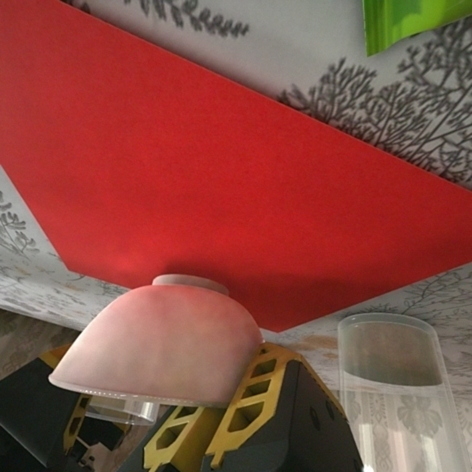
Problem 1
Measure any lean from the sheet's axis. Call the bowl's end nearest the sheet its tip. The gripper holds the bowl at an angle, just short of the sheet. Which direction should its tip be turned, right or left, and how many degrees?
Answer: Right, 7 degrees

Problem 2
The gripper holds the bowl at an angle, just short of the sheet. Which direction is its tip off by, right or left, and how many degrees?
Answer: Left, 7 degrees

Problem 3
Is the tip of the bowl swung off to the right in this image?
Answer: No.

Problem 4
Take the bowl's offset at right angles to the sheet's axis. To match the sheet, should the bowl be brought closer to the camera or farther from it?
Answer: Closer

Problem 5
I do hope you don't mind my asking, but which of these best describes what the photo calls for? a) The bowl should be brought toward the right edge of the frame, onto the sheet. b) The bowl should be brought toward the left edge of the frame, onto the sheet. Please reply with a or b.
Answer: a

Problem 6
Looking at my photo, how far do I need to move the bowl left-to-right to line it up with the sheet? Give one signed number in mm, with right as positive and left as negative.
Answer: +1.1 mm

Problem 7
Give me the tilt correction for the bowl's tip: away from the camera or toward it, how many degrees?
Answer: Away from the camera, 5°

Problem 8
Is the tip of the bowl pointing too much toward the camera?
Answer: Yes

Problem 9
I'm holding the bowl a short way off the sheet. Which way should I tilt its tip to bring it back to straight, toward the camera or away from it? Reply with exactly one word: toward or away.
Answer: away
